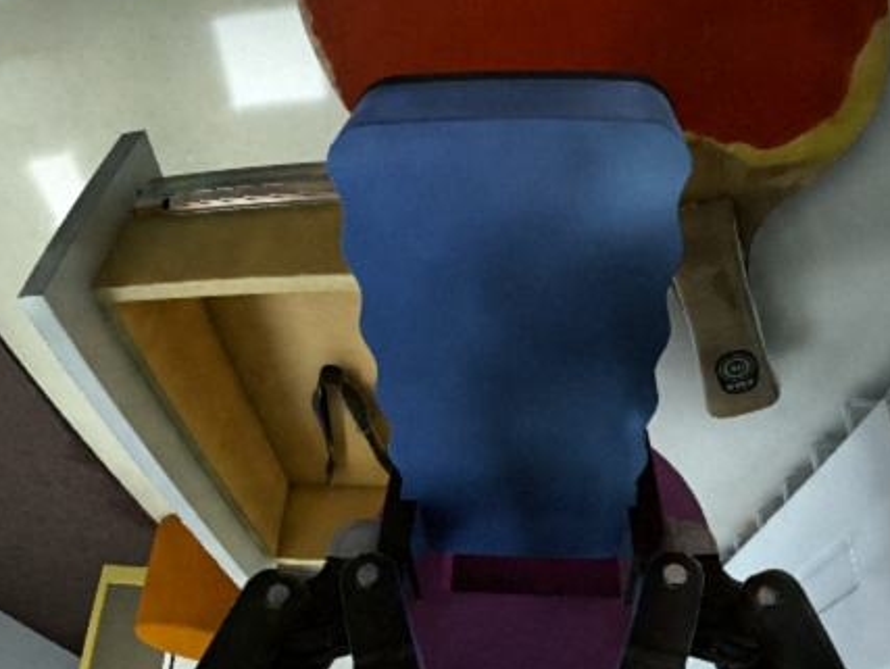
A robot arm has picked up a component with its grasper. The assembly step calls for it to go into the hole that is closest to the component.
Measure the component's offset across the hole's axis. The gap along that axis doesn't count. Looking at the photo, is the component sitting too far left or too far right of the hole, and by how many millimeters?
Too far left, 6.0 mm
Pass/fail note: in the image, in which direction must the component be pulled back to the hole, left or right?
Right
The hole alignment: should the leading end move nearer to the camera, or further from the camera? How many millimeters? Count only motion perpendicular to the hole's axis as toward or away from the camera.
further, 0.7 mm
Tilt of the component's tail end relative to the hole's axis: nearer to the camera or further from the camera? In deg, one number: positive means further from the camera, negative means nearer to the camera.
8.8
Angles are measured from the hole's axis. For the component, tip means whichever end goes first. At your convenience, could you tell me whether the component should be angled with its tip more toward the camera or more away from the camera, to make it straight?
Away
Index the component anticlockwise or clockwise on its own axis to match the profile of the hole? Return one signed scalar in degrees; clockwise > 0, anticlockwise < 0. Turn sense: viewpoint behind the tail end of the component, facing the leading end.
-0.4
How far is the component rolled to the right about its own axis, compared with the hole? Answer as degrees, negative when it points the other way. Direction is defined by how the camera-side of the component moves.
-0.4
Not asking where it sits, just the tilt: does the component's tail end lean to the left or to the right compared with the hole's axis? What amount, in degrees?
left, 1.1°
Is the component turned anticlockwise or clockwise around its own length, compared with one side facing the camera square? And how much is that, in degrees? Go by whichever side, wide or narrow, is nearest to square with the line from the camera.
clockwise, 3.7°
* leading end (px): [521, 522]
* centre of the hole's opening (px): [542, 554]
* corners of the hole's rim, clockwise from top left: [447, 511], [640, 518], [643, 598], [438, 590]
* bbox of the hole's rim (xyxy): [438, 511, 643, 598]
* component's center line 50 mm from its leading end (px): [518, 374]
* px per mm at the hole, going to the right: 3.6
